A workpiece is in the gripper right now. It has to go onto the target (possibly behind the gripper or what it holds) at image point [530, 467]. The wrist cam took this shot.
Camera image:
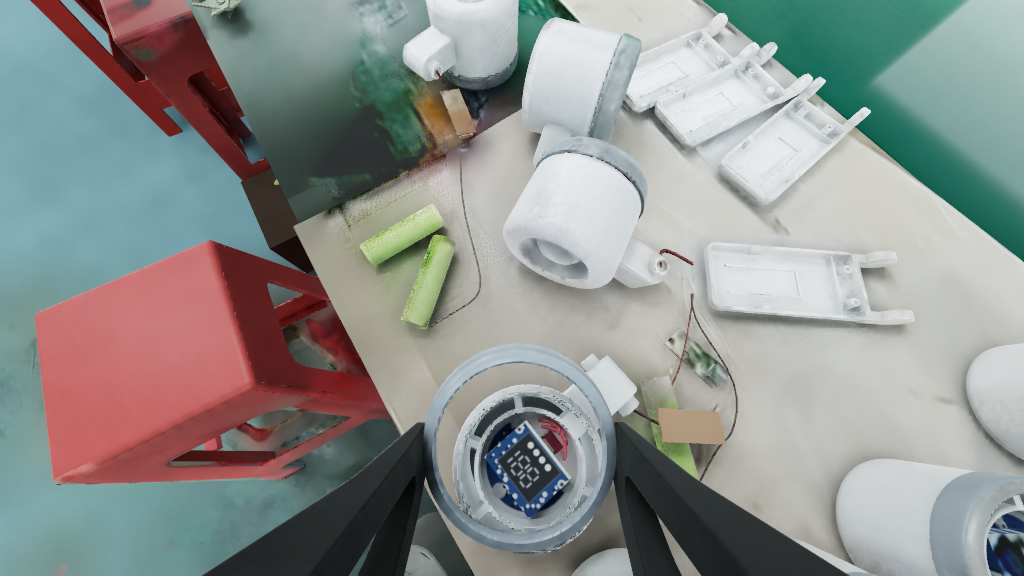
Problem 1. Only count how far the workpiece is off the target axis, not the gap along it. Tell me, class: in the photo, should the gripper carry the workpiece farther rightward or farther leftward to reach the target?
It should carry it farther rightward.
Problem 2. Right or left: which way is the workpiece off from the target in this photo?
It's off to the left.
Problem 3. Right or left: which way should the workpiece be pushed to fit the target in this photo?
It should be pushed to the right.
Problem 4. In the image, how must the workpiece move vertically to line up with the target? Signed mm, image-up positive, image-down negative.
-10.9 mm
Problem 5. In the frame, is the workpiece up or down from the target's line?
It's up from the line in the frame.
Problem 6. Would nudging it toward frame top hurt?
Yes
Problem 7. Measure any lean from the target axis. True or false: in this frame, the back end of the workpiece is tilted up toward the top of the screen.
False
